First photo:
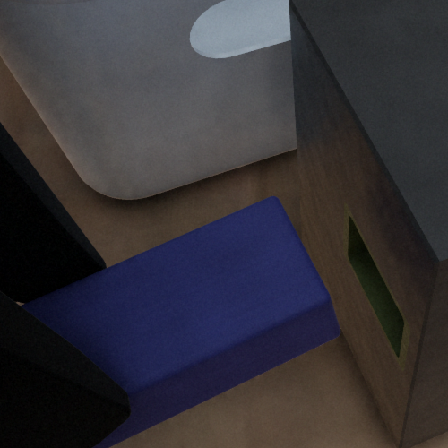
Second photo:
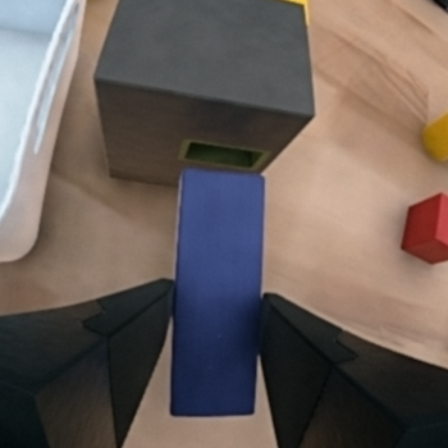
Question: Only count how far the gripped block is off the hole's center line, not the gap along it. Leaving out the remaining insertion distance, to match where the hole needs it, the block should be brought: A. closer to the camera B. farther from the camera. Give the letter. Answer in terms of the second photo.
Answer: B
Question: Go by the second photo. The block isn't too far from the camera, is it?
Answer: No, it isn't.
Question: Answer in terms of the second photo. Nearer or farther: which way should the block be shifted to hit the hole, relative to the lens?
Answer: Farther
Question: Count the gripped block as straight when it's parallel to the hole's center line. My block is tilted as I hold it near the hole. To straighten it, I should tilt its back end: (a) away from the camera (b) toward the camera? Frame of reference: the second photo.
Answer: b
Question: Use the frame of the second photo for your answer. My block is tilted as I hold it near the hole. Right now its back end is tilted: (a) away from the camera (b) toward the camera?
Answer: a
